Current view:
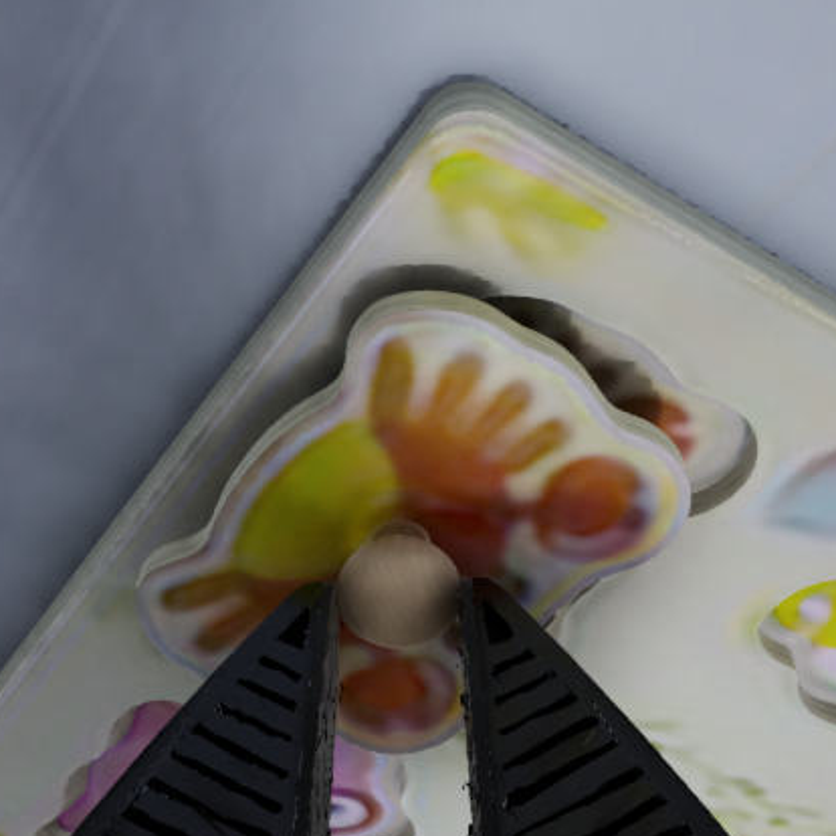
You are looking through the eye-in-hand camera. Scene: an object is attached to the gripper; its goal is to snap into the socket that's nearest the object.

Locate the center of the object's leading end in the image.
x=409, y=536

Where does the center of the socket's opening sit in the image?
x=491, y=511

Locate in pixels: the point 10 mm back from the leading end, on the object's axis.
x=410, y=597

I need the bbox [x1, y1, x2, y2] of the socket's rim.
[244, 296, 755, 672]

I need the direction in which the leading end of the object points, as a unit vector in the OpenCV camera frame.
[-0.02, -0.53, 0.85]

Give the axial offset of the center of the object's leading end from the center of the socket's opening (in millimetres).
8.1

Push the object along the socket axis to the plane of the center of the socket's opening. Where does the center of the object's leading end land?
x=410, y=485

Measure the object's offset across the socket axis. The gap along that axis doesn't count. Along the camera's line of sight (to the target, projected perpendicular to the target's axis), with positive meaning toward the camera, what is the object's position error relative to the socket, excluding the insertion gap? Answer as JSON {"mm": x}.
{"mm": 4.9}

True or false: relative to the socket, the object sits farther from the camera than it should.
False

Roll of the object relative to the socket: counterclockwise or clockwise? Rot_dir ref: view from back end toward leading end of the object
Clockwise

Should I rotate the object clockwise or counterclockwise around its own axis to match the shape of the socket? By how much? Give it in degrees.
2.9° counterclockwise

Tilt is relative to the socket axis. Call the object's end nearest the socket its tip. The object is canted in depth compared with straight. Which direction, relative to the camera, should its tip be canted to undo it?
Toward the camera

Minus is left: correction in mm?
9.6 mm

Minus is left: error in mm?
-9.6 mm

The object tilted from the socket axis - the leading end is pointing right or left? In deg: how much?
0.9° left

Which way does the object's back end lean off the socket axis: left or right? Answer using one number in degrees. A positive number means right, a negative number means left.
0.9

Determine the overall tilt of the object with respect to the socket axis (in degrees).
7.8
